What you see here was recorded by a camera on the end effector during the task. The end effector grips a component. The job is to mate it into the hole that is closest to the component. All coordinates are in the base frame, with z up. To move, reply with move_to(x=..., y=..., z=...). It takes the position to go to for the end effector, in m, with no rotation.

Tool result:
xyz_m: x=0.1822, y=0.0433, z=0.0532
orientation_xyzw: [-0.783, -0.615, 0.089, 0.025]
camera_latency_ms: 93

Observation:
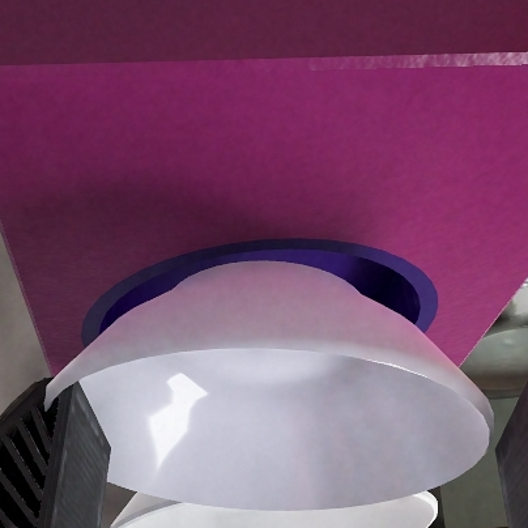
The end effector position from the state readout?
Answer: x=0.1822, y=0.0433, z=0.0532
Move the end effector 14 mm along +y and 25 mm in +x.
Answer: move_to(x=0.2072, y=0.0573, z=0.0532)
